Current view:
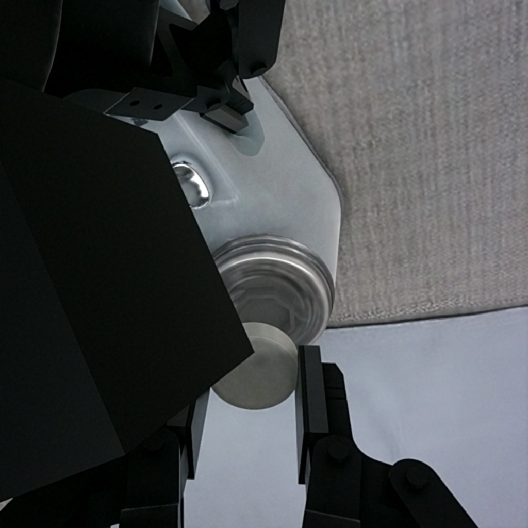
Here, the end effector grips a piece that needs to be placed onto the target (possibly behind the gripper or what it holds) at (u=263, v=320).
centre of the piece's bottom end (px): [253, 359]
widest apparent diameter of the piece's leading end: 89 px
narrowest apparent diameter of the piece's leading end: 72 px
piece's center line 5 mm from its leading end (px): [253, 369]
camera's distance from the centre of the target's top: 19.8 cm
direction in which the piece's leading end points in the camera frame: [0.03, -0.45, 0.89]
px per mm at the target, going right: 2.7
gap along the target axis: 22.5 mm
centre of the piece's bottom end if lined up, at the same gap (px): [261, 360]
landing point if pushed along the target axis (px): [256, 320]
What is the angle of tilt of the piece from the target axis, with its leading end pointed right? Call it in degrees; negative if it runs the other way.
0
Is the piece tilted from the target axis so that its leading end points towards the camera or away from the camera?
away
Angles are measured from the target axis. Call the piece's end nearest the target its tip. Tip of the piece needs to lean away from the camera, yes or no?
No
